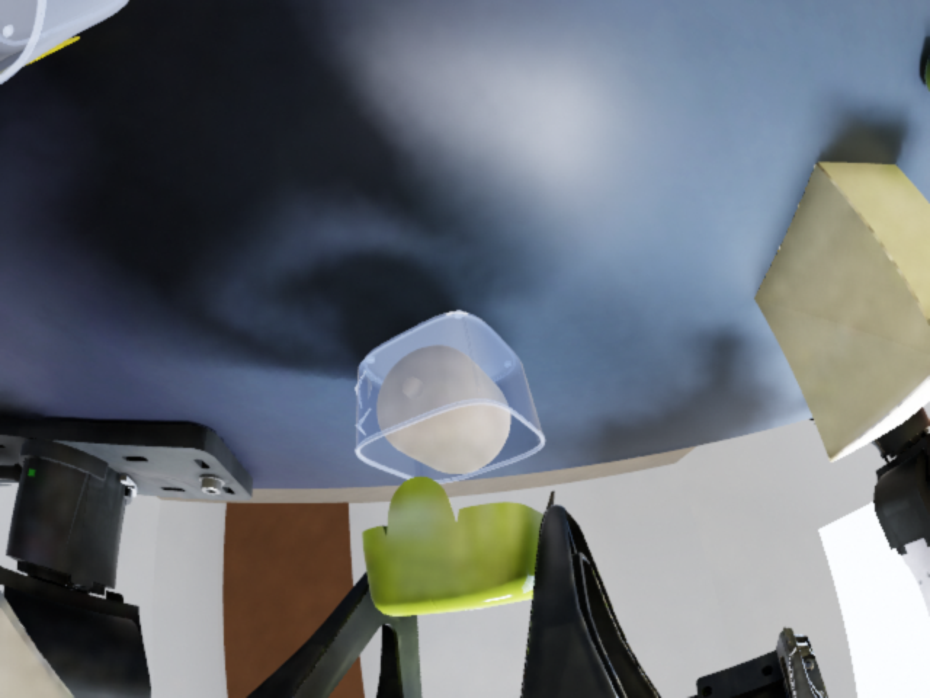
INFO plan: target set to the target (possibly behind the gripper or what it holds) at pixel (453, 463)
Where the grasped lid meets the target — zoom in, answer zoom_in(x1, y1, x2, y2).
zoom_in(330, 410, 560, 640)
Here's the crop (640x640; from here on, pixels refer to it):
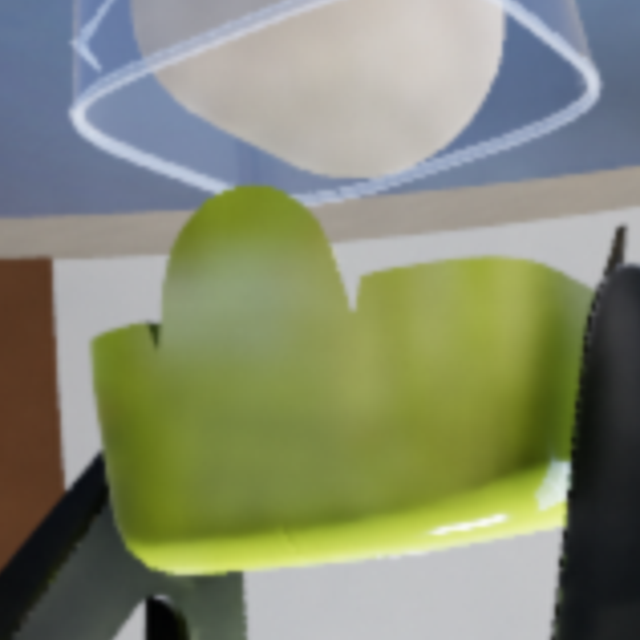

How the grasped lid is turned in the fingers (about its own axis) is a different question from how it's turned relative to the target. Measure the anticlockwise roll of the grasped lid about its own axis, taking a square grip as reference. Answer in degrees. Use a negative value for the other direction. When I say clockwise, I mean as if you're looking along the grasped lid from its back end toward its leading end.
-6.7

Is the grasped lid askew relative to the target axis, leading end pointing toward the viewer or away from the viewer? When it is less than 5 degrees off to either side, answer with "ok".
ok

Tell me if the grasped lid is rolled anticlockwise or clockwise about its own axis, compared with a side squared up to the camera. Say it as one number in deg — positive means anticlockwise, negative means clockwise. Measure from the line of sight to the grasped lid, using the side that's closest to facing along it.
23.1

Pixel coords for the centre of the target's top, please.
(343, 149)

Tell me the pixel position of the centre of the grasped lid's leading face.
(355, 241)

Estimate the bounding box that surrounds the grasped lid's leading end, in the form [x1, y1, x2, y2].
[190, 174, 476, 287]

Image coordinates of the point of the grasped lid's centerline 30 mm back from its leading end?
(400, 546)

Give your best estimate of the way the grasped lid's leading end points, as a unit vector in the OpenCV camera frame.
[-0.14, -0.81, 0.58]

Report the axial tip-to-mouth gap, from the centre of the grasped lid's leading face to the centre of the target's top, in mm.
9.9 mm

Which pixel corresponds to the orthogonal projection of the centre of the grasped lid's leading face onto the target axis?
(357, 241)

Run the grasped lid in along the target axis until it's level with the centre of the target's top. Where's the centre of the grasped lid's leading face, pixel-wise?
(341, 149)

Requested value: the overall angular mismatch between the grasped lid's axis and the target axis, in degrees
0.9 degrees
